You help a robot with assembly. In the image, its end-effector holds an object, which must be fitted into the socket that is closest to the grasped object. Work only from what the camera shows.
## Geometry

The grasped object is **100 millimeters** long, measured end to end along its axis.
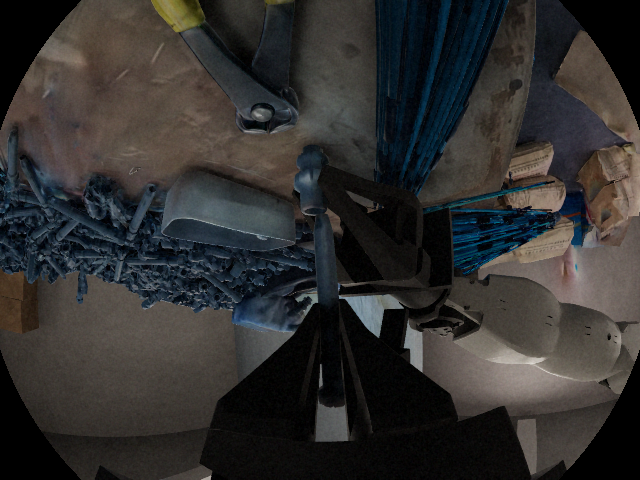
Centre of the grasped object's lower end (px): [321, 215]
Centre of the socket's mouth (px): [314, 211]
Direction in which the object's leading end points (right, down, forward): [-0.07, -0.97, 0.25]
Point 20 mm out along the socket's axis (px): [315, 245]
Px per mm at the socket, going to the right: 1.8
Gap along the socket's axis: 5 mm
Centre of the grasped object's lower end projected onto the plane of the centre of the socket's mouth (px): [321, 207]
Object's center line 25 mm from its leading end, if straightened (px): [324, 261]
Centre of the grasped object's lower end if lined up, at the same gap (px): [314, 219]
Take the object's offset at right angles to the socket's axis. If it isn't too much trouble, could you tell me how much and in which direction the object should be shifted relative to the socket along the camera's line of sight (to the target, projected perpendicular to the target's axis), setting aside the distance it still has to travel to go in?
6 mm away from the camera
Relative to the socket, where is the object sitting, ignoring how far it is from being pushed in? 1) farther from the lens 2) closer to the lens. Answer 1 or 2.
2
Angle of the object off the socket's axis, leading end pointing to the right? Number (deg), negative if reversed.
-2
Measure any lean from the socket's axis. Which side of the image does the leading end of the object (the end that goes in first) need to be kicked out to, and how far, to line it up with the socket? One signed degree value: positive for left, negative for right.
-2°
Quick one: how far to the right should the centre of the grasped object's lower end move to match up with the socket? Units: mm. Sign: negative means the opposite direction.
-4
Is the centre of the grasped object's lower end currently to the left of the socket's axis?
No
